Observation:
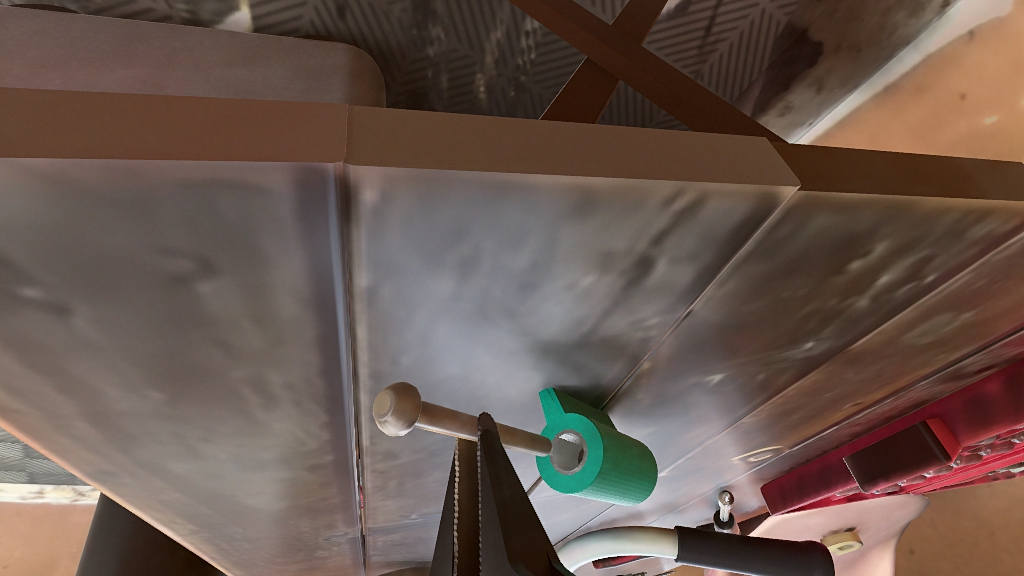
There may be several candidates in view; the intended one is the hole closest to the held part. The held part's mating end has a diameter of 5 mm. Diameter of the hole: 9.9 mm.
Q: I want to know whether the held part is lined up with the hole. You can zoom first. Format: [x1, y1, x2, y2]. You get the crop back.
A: [500, 390, 630, 520]
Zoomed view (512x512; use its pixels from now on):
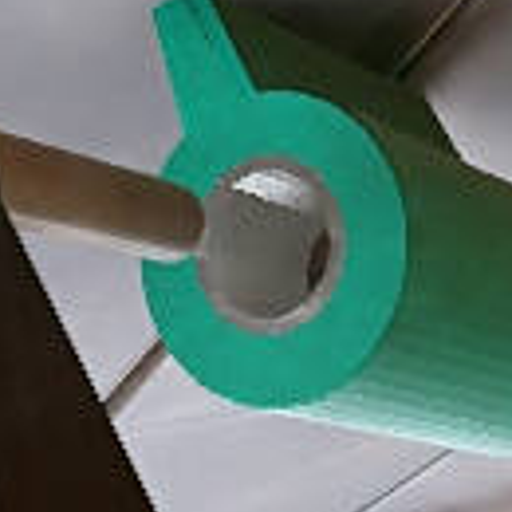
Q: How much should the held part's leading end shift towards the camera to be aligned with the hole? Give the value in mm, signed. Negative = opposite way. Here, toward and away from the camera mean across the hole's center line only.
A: 0.0
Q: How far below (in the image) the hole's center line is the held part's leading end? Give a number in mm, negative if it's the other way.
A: 0.6
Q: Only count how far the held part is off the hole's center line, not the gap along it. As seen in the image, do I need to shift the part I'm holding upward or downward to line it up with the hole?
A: upward
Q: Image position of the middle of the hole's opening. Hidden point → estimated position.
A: (267, 243)
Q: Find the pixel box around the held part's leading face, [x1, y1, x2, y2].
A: [142, 184, 208, 263]
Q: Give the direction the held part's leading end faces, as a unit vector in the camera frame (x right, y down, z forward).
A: [0.56, 0.37, 0.74]
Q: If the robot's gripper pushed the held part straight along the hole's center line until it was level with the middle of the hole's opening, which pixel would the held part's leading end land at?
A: (265, 252)
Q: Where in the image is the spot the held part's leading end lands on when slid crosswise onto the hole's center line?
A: (177, 214)
